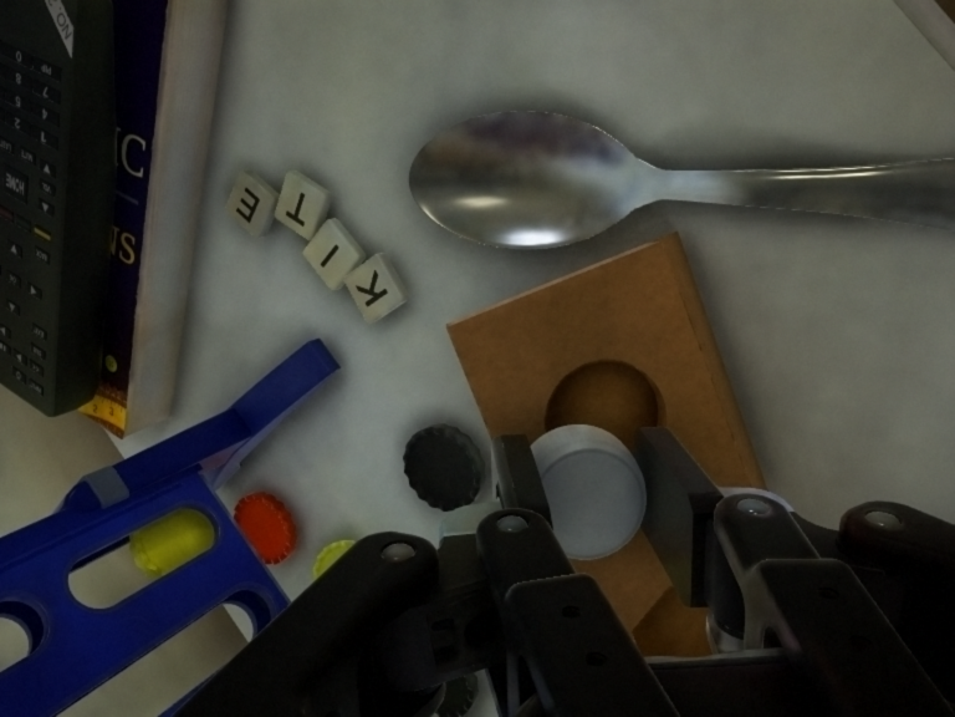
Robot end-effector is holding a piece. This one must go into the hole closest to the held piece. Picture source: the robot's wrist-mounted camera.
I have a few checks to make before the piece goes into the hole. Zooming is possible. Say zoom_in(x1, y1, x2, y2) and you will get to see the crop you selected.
zoom_in(320, 260, 690, 630)
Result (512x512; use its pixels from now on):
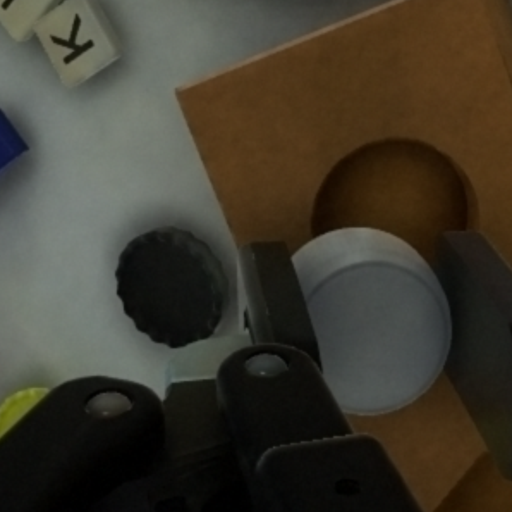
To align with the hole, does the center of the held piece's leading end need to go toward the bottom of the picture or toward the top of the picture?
Up
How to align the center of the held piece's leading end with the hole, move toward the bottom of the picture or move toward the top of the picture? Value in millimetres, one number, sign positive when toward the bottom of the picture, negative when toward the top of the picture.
-12
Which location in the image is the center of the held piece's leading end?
x=354, y=310
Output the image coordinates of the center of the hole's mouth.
x=395, y=222
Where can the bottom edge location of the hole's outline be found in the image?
x=394, y=305
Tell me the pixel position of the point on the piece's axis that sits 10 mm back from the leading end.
x=367, y=331
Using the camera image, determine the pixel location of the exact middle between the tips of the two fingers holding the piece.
x=358, y=295
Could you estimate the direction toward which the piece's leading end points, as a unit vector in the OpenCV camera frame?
[-0.07, -0.16, 0.98]
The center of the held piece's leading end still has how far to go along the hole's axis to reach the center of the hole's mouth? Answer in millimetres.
16 mm
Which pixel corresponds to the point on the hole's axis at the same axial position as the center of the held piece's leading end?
x=415, y=240
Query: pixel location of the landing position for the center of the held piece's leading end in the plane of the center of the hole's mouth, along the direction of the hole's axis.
x=339, y=287
